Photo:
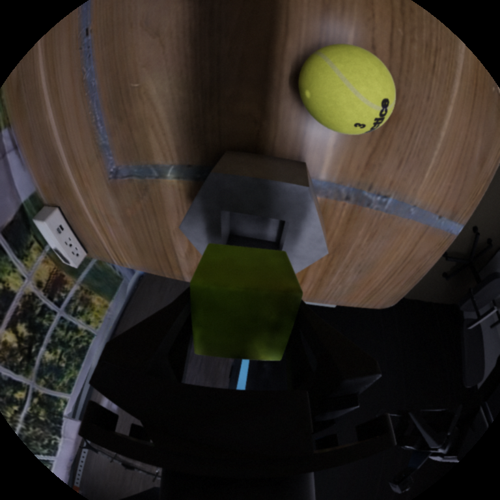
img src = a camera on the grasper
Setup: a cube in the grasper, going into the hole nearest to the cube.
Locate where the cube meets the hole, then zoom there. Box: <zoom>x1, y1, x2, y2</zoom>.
<zoom>170, 190, 370, 390</zoom>
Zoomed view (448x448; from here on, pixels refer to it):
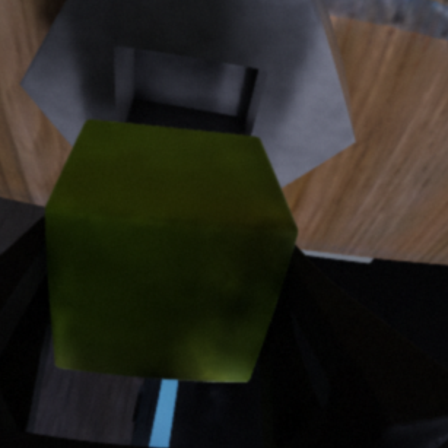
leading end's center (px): (164, 202)
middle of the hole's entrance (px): (184, 112)
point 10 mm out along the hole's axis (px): (180, 130)
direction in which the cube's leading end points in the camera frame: [-0.01, -0.39, 0.92]

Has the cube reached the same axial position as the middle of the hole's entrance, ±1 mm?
no
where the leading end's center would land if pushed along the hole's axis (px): (185, 110)

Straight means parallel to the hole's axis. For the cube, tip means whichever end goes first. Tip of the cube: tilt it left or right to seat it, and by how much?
Right by 6°

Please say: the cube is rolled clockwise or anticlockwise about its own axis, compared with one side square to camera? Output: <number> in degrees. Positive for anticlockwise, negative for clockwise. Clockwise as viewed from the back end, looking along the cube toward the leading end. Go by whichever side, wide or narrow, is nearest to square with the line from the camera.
-4

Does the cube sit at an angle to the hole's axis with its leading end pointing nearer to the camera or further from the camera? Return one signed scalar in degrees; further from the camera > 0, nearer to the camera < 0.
26

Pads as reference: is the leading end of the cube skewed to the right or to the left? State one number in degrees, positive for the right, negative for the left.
0
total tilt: 27°
